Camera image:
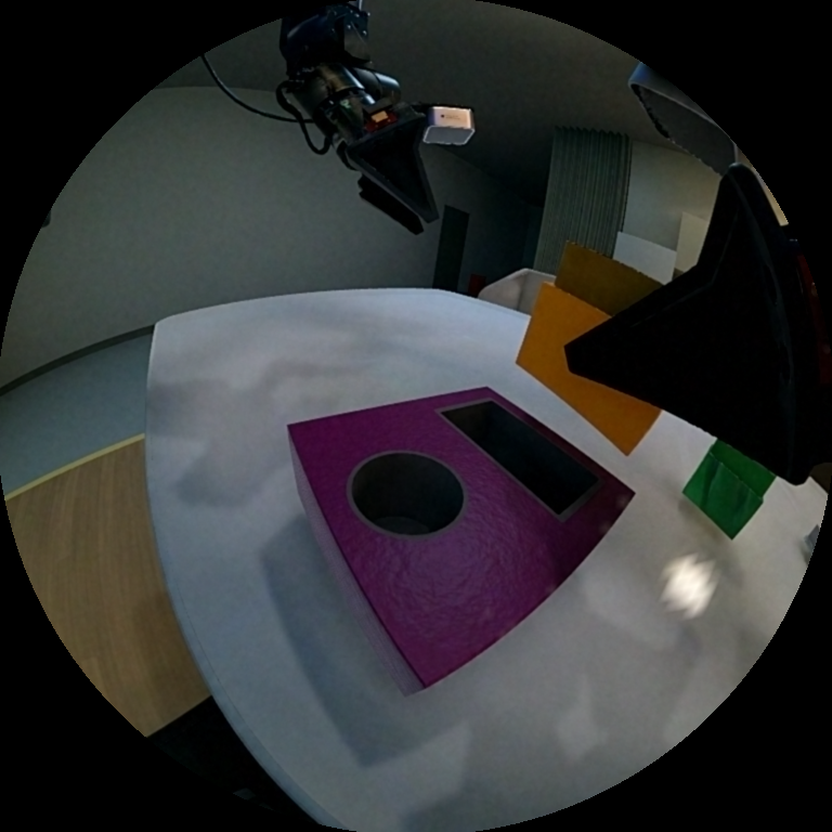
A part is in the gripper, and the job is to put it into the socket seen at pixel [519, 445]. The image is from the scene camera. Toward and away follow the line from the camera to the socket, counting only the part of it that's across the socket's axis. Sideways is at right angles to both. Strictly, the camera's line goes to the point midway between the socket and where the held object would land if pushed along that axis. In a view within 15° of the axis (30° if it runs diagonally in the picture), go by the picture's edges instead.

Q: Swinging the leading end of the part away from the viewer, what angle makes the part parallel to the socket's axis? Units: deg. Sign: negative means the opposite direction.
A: -7.2
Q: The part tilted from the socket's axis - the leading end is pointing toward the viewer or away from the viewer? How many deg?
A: Away, 7.2 deg
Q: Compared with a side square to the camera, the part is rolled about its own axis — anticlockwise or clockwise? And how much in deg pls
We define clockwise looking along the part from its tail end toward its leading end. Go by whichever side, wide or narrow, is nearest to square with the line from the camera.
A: Clockwise, 16.3 deg
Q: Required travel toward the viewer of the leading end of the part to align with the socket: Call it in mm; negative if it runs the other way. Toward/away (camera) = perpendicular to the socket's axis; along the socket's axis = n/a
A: 24.7
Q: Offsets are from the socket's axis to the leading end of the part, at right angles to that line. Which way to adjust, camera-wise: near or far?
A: Near.
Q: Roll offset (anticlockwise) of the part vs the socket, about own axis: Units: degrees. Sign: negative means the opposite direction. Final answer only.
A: 0.0
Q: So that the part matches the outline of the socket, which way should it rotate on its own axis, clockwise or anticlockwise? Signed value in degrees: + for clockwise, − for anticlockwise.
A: 0.0
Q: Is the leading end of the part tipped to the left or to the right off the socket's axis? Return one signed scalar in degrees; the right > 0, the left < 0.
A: -5.5
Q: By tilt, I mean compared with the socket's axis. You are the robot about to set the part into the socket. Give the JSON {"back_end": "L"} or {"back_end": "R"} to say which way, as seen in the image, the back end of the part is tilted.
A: {"back_end": "R"}
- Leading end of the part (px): (584, 397)
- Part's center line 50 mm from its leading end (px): (634, 289)
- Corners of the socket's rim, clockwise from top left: (439, 412), (492, 400), (599, 479), (558, 515)
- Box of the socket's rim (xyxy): [439, 400, 599, 515]
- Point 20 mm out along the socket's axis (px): (536, 401)
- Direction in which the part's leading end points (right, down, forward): [-0.14, 0.75, 0.65]
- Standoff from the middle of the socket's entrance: 20.6 mm
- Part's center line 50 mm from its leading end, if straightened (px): (621, 284)
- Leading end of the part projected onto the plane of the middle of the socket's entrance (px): (567, 436)
